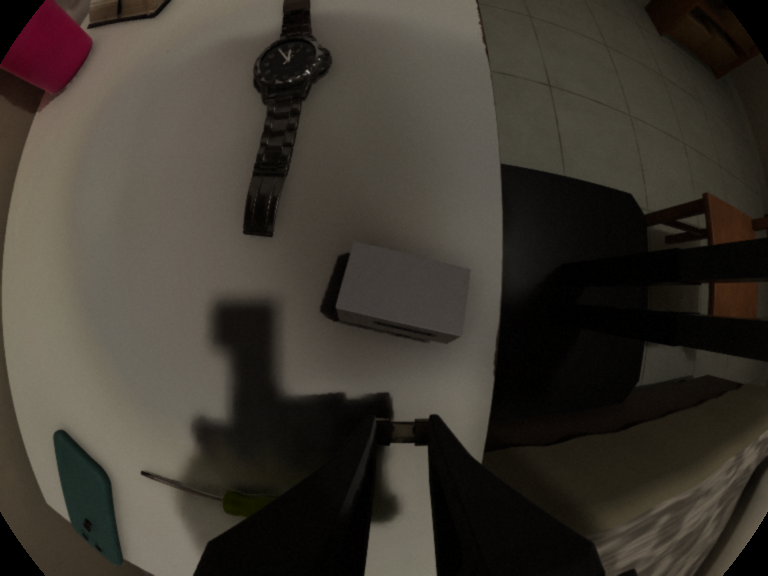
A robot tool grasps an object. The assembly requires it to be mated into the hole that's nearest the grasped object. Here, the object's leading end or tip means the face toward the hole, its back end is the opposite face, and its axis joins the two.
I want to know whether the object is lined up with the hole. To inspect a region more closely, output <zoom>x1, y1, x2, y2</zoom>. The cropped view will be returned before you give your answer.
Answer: <zoom>290, 250, 500, 460</zoom>
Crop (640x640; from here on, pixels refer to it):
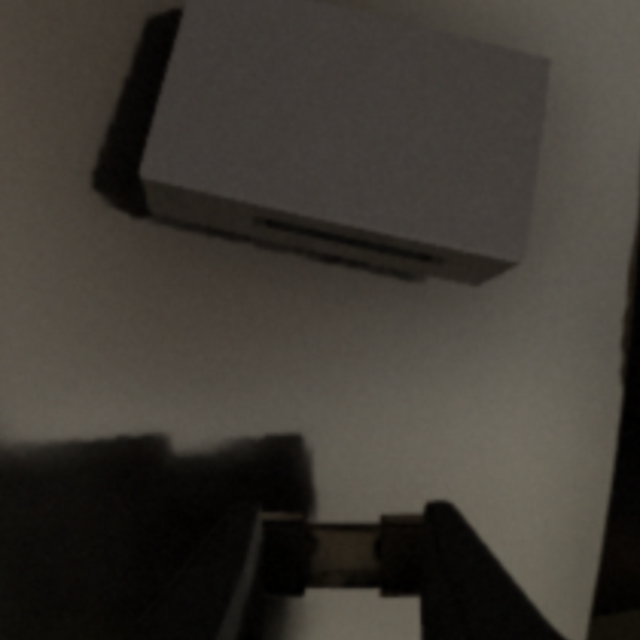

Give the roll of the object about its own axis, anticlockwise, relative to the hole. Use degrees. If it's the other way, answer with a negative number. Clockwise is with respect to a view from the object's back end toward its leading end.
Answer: 8

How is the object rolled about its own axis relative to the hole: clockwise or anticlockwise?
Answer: anticlockwise

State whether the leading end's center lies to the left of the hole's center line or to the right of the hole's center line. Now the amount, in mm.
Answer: right, 6.2 mm

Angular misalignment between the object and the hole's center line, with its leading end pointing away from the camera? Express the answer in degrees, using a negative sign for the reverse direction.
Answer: 9

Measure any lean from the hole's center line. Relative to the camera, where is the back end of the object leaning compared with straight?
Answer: Toward the camera

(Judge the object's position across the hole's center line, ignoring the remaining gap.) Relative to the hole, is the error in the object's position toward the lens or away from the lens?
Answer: Away from the lens

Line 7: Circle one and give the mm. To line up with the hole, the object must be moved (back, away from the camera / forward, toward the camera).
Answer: Forward, toward the camera, 2.9 mm

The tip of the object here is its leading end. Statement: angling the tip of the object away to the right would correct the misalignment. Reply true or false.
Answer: true

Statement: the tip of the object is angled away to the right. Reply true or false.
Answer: false
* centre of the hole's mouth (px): (349, 241)
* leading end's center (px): (343, 514)
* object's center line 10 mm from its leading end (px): (342, 593)
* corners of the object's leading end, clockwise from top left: (259, 512), (427, 512), (425, 514), (260, 514)
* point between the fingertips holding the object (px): (342, 540)
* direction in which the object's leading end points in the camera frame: [0.02, -0.87, 0.49]

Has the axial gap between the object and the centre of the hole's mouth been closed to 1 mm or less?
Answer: no
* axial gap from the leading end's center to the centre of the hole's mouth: 33.8 mm
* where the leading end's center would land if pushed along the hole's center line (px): (395, 255)
